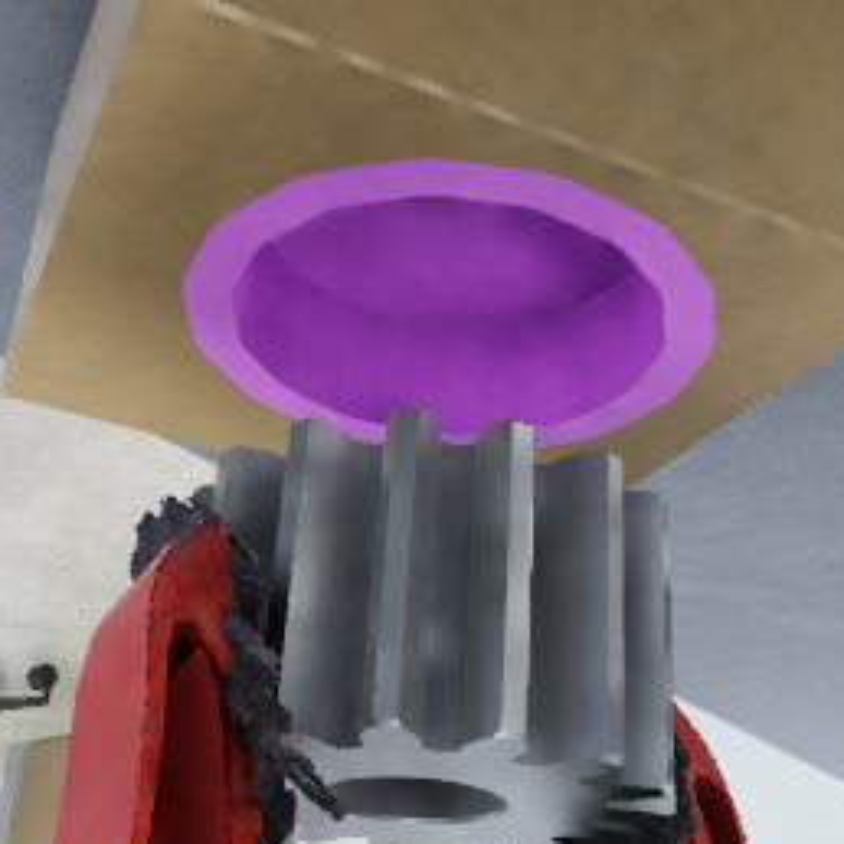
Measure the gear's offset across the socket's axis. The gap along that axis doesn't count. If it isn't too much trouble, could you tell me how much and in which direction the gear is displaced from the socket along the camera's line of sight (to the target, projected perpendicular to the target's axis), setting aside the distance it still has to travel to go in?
7 mm toward the camera

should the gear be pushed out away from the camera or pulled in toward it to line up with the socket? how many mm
pushed out away from the camera, 7 mm
